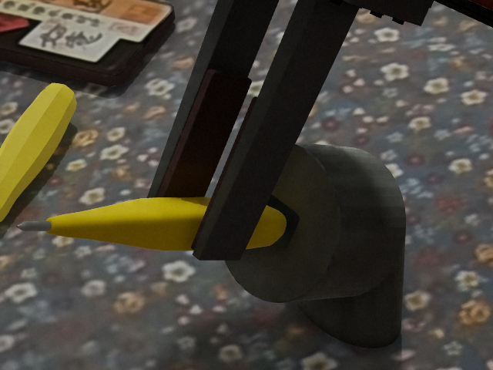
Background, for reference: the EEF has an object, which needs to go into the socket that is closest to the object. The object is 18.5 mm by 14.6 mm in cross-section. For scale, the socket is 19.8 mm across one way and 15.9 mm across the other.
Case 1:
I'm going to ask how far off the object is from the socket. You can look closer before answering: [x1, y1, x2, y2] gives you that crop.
[140, 120, 350, 330]
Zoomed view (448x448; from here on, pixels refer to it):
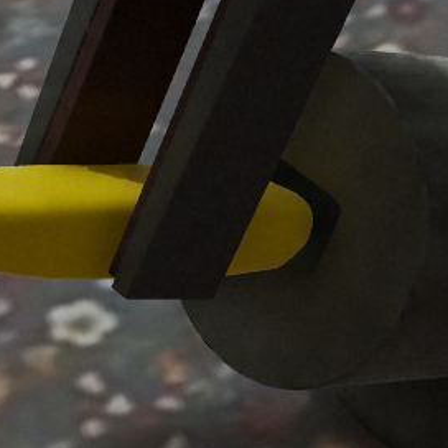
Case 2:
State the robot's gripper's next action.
Twist the object 10 degrees clockwise, as seen from its tail end. Then guide it straight in.
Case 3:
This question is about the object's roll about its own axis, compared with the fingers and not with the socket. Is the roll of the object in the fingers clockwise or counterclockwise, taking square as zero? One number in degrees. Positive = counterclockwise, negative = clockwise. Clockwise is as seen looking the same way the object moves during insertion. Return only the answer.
8
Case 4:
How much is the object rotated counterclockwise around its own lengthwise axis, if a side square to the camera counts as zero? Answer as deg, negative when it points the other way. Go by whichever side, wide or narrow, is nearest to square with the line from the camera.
-21
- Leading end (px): (283, 218)
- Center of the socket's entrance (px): (287, 217)
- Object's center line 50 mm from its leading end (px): (71, 221)
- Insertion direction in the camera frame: [0.66, 0.02, 0.75]
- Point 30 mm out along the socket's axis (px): (166, 217)
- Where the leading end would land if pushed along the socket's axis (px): (287, 218)
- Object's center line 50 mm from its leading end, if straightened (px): (71, 218)
